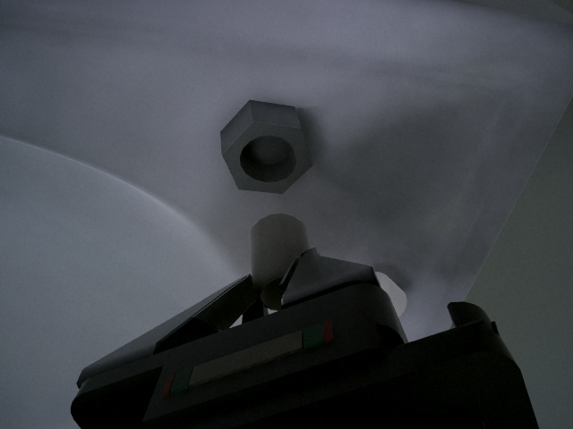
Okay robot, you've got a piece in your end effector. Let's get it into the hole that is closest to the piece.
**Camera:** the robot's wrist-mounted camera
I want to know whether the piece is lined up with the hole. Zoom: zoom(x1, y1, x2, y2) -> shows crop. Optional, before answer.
zoom(190, 100, 390, 300)
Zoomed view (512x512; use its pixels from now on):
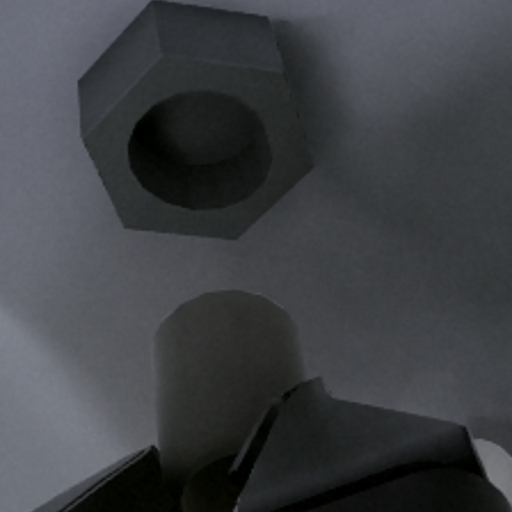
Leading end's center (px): (227, 341)
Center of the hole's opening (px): (201, 154)
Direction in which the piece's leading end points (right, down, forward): [-0.13, -0.65, 0.74]
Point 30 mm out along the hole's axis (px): (221, 262)
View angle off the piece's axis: 44°
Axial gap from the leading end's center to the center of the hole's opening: 34.6 mm
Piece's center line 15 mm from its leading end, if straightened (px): (239, 409)
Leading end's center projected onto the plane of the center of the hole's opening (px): (203, 211)
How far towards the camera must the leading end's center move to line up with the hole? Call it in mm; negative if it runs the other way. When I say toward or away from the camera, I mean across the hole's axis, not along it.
12.2
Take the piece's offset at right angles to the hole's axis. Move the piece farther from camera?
No
